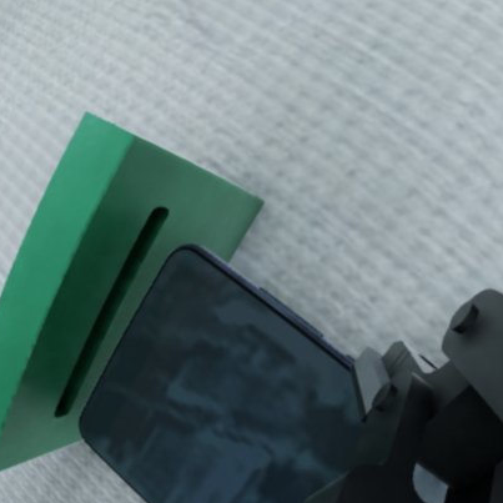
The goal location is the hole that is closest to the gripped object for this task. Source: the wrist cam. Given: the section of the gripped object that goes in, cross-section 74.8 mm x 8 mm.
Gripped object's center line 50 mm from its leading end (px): (242, 441)
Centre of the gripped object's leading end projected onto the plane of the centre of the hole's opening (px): (111, 327)

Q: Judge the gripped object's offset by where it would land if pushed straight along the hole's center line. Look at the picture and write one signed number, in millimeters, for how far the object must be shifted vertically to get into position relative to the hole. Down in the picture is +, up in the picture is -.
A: -1.0 mm

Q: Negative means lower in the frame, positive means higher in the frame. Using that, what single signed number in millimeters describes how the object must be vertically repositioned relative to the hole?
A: +1.0 mm

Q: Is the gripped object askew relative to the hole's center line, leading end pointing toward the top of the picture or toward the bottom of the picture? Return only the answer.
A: Up

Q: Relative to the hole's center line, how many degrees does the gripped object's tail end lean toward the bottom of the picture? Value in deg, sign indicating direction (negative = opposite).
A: 3
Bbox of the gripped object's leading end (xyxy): [76, 243, 180, 418]

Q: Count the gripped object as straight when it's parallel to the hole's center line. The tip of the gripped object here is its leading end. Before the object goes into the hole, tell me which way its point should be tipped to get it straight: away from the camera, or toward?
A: Toward

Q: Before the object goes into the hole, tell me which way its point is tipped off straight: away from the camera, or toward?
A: Away

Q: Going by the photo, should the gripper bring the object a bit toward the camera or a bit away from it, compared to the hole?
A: A bit toward the camera, 6.9 mm.

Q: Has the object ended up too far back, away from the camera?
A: Yes
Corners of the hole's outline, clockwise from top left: (155, 205), (171, 209), (68, 414), (51, 419)
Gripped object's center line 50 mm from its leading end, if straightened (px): (249, 433)
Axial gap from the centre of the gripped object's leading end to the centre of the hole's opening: 5.6 mm
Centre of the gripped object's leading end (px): (124, 337)
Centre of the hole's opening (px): (105, 318)
